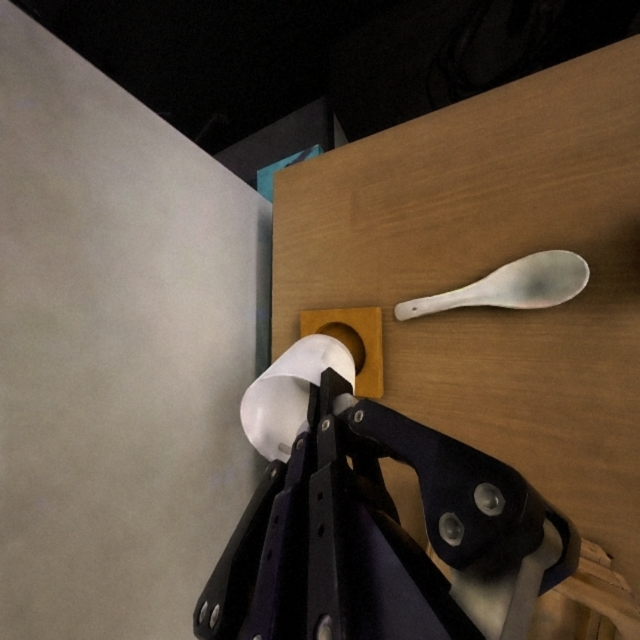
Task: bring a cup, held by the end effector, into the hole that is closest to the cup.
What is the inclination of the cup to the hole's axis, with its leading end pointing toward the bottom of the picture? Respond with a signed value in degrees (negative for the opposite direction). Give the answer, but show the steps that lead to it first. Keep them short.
Leading end at [321, 365]
50 mm back along its center line: [307, 395]
If it were straight, that would be at [291, 374]
The difference has a component of 23.8 px toward the bottom of the picture
At about 1.34 px/mm, that's 23.8 / 1.34 = 17.8 mm
Its back end leans asin(17.8 / 50) = 21° that way, so its leading end points toward the top of the picture
=> -21

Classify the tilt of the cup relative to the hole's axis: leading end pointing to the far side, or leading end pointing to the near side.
Far side

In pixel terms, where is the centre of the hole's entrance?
[336, 351]

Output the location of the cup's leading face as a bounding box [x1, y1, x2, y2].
[289, 334, 354, 394]

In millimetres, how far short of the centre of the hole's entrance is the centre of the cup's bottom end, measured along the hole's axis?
Hard to tell at this size: roughly 22 to 50 mm. A closer look would settle it.

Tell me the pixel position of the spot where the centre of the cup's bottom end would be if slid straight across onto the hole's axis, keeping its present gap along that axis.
[319, 355]

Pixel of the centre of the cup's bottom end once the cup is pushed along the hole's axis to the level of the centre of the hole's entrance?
[337, 360]
